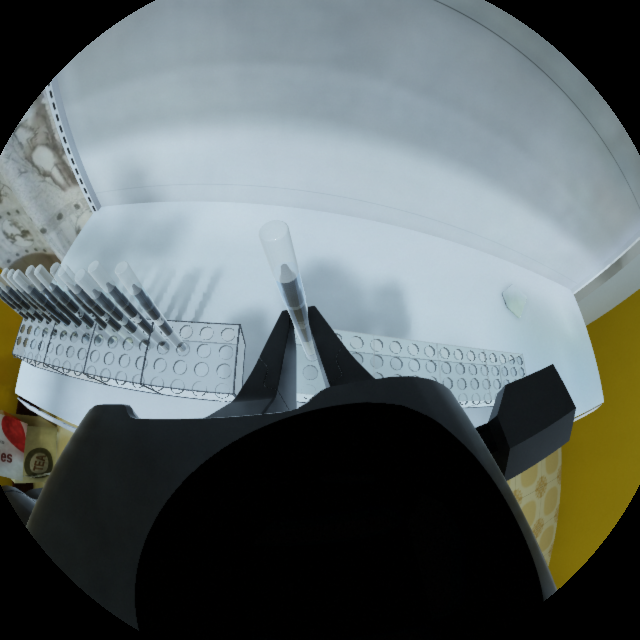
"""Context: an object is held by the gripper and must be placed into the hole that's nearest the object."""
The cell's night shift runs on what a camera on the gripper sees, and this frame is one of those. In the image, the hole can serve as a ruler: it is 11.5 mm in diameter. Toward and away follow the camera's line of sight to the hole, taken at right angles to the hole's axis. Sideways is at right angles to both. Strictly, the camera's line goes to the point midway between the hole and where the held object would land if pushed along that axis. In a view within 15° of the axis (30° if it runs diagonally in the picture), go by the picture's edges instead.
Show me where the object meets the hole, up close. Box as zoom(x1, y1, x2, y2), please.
zoom(260, 320, 360, 420)
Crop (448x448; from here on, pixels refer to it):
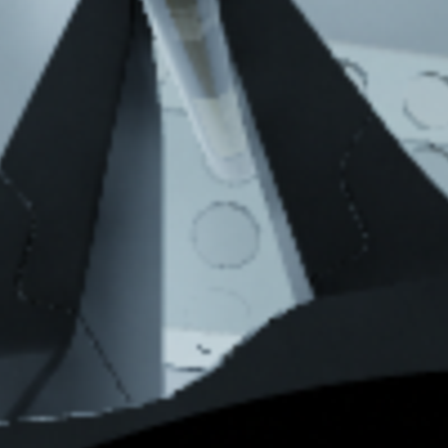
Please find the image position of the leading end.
x=235, y=155
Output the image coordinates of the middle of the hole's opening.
x=233, y=152
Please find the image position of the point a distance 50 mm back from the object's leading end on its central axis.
x=199, y=45
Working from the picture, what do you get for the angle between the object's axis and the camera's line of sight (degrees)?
18°
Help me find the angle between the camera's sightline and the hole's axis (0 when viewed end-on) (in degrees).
20°
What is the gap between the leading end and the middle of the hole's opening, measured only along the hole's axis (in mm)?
7.8 mm
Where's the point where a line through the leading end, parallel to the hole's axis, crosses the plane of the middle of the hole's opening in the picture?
x=229, y=169
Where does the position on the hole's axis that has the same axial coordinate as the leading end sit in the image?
x=239, y=138
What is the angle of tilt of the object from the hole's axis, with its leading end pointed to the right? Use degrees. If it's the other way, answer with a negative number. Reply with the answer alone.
+12
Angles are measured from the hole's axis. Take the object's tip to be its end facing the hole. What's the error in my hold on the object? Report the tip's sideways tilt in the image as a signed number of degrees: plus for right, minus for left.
12°
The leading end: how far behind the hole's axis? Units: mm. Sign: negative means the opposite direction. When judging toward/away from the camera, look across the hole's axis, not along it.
-3.2
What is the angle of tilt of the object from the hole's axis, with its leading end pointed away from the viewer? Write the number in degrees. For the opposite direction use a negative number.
+7
